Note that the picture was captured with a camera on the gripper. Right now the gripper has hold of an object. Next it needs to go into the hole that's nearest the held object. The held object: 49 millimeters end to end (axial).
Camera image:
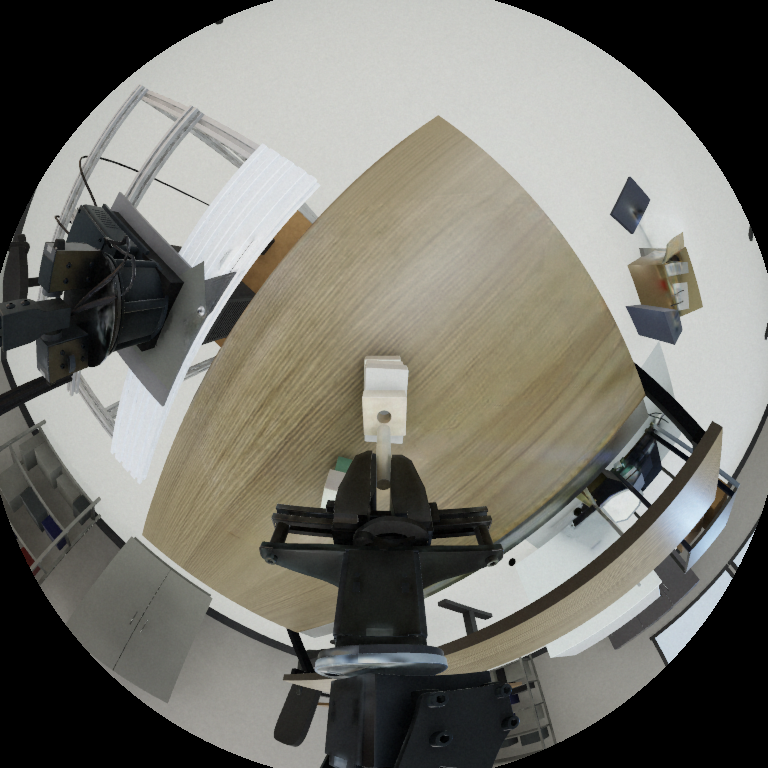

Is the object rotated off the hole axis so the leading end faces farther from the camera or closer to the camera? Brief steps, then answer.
If it were straight, the object would be seen about 27° from end-on
It's seen about 37° from end-on
Its back end leans 37 - 27 = 10° farther from the camera, so its leading end points closer to the camera
Answer: Closer
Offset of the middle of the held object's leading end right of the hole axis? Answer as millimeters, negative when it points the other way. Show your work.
Leading end at (383, 429), hole at (384, 417)
Gap along the axis ≈ 9.1 mm
Pushed straight in, it lands at (383, 423)
Its miss has a component of 0.1 px left
Scale that way ≈ 1.45 px/mm
Offset = 0.1 / 1.45 = 0.1 mm
Answer: -0.1
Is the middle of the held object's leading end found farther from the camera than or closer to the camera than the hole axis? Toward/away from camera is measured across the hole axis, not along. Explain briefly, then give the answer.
Leading end at (383, 429), hole at (384, 417)
Gap along the axis ≈ 9.1 mm
Pushed straight in, it lands at (383, 423)
Its miss has a component of 6.4 px farther from the camera
Scale that way ≈ 1.31 px/mm
Offset = 6.4 / 1.31 = 4.9 mm
Answer: Farther
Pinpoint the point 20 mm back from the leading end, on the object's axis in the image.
(383, 449)
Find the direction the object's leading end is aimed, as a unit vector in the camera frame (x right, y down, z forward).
[0.00, -0.46, 0.89]
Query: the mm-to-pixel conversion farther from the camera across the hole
1.3
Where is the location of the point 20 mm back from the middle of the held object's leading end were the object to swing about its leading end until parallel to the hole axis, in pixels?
(383, 444)
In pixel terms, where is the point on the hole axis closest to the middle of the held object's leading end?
(384, 422)
